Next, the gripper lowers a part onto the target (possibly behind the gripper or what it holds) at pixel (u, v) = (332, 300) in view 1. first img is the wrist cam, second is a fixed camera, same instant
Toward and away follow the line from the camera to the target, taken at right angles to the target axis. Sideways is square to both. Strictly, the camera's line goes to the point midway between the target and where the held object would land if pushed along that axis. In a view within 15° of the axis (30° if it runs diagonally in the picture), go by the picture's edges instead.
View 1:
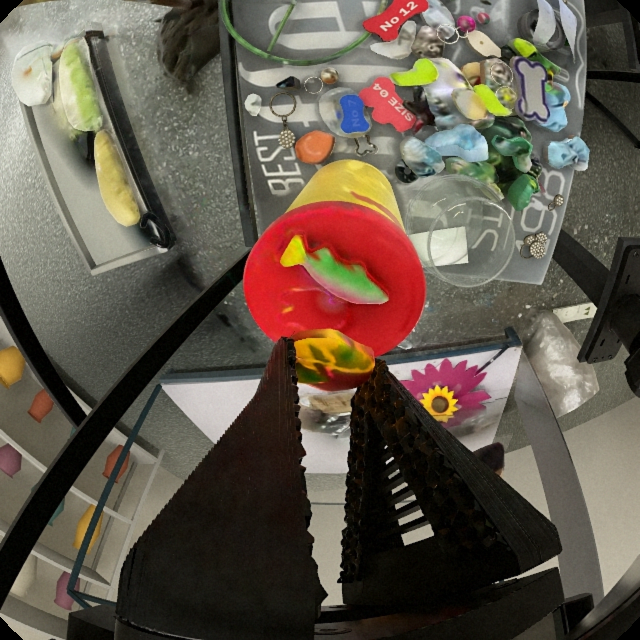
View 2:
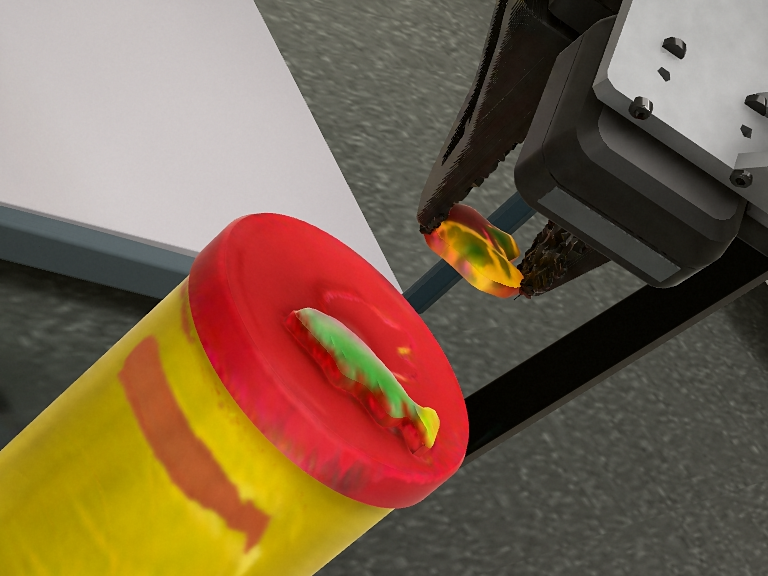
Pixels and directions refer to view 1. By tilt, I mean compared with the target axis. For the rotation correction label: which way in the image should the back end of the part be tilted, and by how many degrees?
Left, 4°

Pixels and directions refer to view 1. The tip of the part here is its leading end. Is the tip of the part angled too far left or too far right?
Too far left

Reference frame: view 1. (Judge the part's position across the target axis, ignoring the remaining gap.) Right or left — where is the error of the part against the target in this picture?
Right

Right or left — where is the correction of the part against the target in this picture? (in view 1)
Left

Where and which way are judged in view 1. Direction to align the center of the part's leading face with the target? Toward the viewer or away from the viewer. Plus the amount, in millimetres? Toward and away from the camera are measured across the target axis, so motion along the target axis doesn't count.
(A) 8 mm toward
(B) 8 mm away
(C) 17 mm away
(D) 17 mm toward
B

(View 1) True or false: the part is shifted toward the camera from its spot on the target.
True
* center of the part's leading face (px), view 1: (326, 357)
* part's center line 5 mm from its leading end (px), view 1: (326, 368)
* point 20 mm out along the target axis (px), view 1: (328, 328)
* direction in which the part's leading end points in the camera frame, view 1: [0.05, -0.63, 0.78]
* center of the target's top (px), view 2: (350, 340)
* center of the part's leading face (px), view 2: (469, 254)
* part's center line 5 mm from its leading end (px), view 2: (482, 241)
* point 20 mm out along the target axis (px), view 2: (402, 293)
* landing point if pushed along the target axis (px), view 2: (351, 359)
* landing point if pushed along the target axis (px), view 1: (336, 287)
